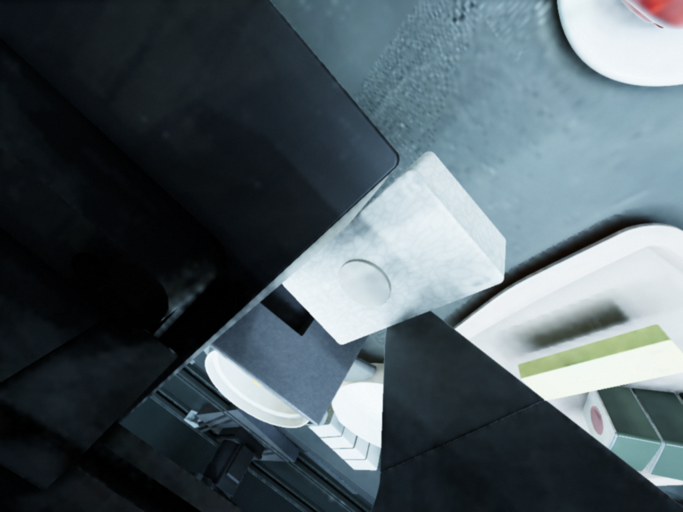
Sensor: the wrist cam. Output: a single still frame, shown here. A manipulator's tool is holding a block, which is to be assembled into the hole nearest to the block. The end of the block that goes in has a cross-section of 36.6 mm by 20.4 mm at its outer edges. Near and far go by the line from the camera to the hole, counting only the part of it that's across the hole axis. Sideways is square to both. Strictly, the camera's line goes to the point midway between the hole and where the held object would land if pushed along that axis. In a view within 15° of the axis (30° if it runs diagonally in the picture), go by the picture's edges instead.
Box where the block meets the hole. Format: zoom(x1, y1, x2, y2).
zoom(210, 130, 570, 490)
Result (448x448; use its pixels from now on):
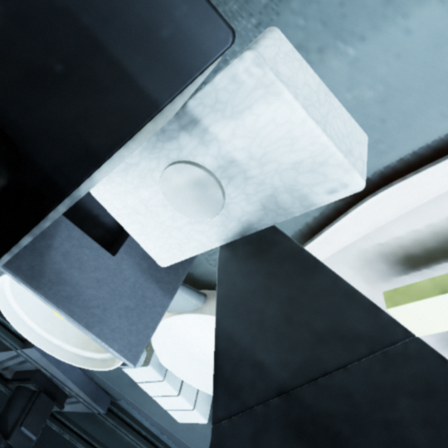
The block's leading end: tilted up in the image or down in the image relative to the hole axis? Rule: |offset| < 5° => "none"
none
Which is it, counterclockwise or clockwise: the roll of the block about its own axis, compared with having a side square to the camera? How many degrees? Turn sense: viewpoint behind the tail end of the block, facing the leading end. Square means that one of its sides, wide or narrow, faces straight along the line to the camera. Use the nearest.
counterclockwise, 15°
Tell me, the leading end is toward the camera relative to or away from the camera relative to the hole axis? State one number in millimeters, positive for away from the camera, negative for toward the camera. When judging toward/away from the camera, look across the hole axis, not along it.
3.2
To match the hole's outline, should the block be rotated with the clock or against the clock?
against
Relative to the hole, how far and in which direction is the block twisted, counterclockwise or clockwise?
It's twisted 6° clockwise.
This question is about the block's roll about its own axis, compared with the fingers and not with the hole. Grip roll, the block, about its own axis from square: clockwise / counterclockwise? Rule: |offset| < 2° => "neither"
clockwise
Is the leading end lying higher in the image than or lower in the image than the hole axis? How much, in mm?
lower, 9.1 mm
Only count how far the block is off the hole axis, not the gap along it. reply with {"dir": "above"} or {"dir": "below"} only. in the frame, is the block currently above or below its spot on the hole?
{"dir": "below"}
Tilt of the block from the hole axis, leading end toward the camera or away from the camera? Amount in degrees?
toward, 15°
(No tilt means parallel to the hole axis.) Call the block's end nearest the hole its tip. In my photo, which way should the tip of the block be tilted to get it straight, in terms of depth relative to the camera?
Away from the camera
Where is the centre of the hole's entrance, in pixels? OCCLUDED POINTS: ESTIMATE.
[96, 209]
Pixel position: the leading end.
[140, 211]
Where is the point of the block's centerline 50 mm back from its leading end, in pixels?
[245, 144]
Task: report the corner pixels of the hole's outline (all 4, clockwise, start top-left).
[78, 164], [141, 218], [114, 257], [44, 200]
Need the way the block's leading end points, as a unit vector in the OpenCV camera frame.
[-0.58, 0.45, 0.68]
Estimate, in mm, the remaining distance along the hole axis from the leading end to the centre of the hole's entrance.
33.4 mm
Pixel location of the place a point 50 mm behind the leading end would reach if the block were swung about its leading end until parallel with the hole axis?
[221, 172]
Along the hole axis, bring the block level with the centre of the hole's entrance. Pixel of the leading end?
[112, 224]
